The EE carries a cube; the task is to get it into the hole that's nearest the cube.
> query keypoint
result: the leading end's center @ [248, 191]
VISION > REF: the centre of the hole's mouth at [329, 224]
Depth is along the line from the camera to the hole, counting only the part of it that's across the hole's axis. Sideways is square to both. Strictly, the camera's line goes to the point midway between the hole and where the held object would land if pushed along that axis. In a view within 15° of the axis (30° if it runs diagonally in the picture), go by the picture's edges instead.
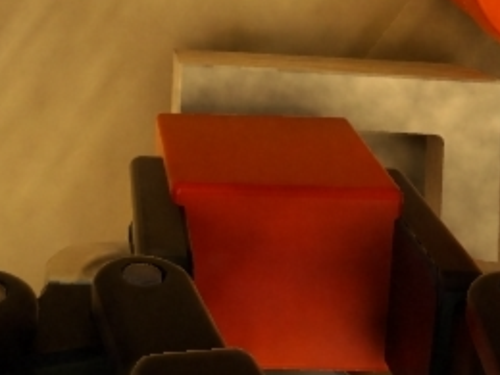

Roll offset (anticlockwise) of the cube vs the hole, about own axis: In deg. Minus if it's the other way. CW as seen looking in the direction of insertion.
1
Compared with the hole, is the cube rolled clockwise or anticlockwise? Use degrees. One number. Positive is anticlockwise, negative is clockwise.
1
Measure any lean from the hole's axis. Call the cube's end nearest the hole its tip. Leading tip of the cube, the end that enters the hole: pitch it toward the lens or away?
Away
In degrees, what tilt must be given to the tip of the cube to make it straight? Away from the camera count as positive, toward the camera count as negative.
+9°
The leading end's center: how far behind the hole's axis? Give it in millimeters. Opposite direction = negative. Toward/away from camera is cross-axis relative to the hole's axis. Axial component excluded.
-13.3
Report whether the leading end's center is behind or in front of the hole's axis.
In front
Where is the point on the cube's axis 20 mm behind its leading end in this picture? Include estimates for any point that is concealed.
[268, 242]
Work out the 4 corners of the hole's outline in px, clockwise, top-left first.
[223, 122], [444, 135], [437, 329], [215, 312]
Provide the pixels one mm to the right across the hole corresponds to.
5.6
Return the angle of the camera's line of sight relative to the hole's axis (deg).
18
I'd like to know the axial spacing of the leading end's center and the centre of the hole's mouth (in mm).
4.5
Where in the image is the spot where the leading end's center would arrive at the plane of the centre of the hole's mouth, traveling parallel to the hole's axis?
[245, 185]
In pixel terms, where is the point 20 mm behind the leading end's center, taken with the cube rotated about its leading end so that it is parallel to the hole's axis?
[262, 223]
